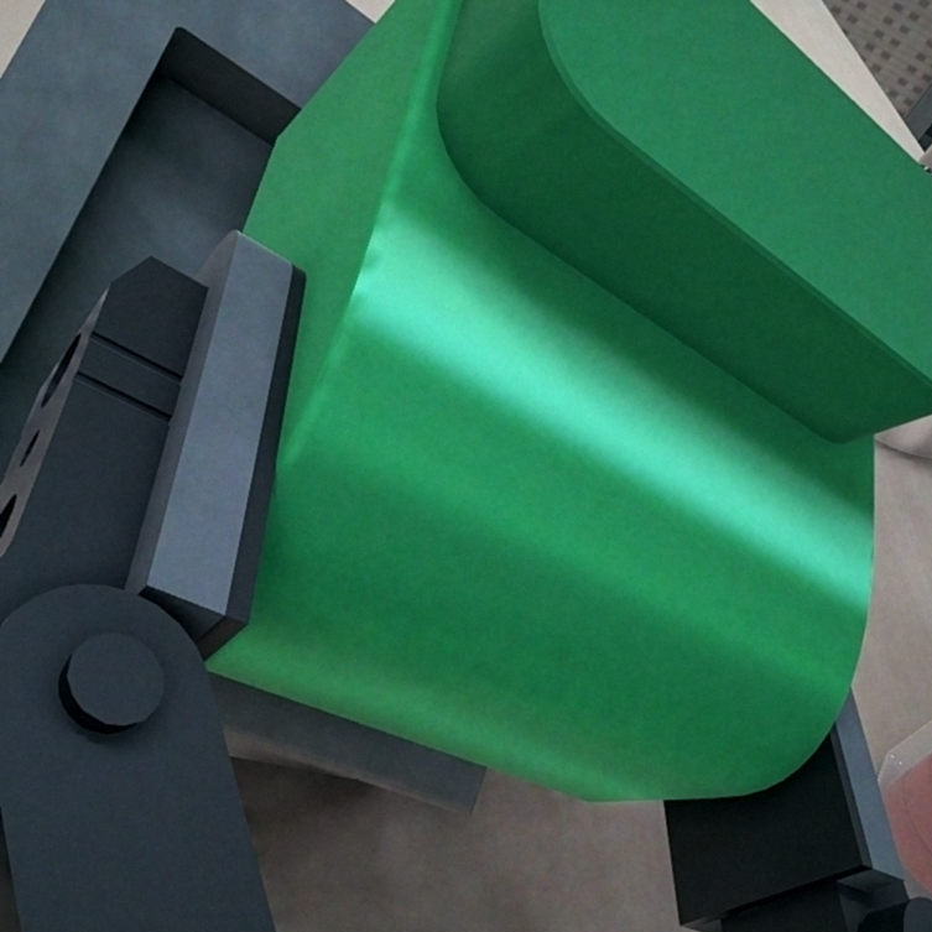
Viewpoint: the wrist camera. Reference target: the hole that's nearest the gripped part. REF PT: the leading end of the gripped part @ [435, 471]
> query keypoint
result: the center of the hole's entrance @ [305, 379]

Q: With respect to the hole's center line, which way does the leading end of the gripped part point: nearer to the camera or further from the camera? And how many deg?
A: Nearer, 8.9°
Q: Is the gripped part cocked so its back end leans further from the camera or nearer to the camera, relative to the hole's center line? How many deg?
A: Further, 8.9°
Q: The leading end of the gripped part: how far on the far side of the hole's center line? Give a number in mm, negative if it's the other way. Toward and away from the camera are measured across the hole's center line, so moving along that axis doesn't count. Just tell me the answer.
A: 7.1
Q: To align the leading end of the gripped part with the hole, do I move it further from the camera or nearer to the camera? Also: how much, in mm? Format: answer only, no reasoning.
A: Nearer, 7.1 mm
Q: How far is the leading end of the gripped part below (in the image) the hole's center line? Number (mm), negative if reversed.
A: 14.6
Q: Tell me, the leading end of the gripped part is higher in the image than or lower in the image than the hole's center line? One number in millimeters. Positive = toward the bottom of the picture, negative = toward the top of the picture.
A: 14.6
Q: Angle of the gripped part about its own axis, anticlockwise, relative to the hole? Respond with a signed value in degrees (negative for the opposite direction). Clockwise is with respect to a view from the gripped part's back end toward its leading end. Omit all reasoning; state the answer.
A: 1.1
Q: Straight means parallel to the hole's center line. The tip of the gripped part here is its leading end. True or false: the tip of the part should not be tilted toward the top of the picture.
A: False
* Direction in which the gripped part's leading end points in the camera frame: [-0.60, 0.27, 0.75]
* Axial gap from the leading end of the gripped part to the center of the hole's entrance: 14.4 mm
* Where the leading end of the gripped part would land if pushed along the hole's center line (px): [380, 478]
